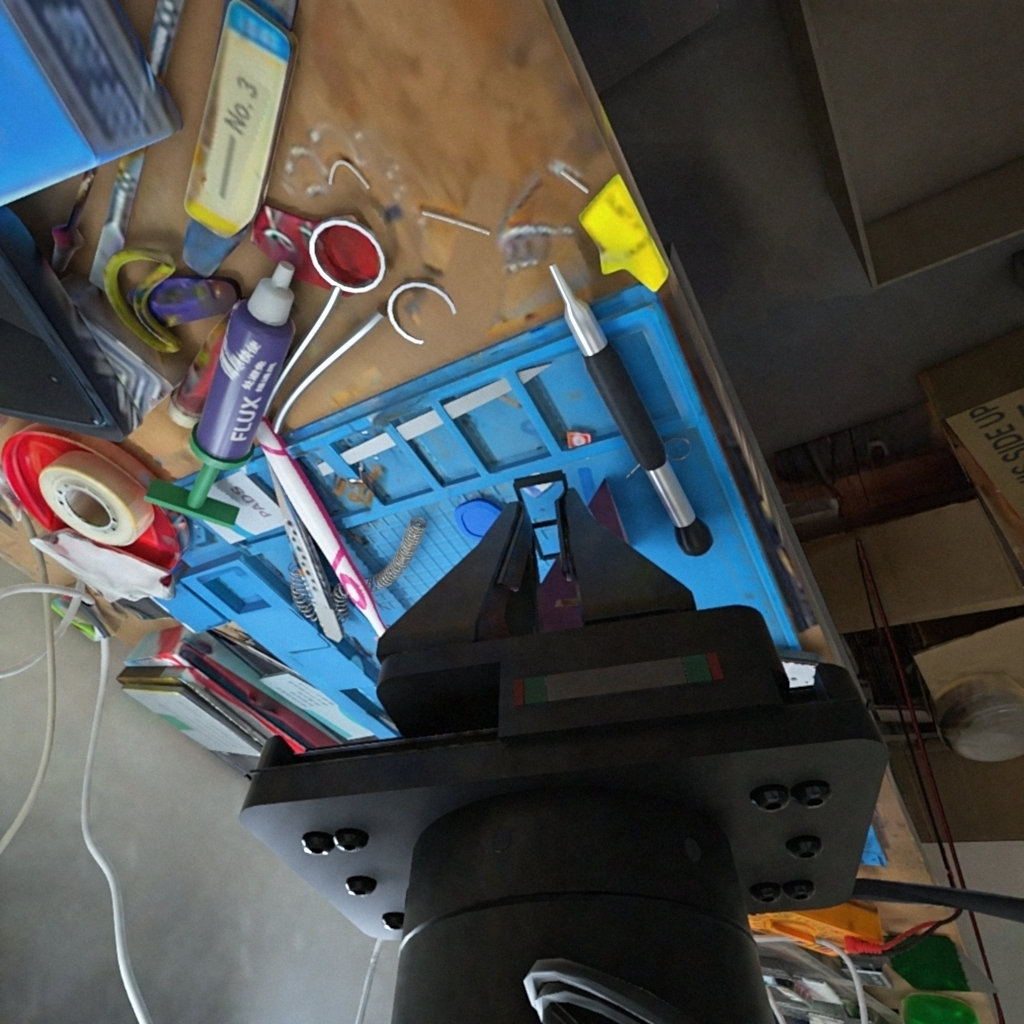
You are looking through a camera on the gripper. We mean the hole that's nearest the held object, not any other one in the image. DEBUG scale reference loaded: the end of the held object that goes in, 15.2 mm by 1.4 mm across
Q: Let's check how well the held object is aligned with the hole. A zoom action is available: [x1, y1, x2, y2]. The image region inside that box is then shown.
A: [450, 440, 680, 670]
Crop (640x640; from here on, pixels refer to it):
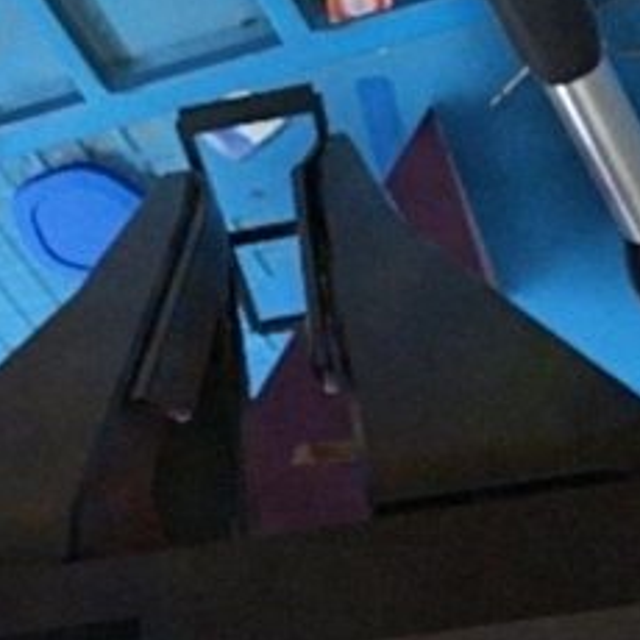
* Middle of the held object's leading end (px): (311, 324)
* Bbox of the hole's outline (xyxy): [303, 436, 435, 462]
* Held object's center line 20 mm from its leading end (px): (273, 192)
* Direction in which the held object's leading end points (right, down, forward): [0.25, 0.76, 0.59]
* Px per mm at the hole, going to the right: 8.3
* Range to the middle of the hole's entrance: 20.9 cm
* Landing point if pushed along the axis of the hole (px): (359, 424)

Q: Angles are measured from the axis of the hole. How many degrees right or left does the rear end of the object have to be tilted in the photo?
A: 7° left.

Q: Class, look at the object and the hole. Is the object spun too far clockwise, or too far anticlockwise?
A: anticlockwise

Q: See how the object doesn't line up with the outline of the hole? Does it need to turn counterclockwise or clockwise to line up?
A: clockwise

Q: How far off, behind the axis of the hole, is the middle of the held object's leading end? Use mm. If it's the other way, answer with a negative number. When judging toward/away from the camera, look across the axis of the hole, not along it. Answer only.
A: 4.5

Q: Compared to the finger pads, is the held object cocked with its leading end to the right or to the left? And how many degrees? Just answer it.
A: 1° right
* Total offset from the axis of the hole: 4.5 mm
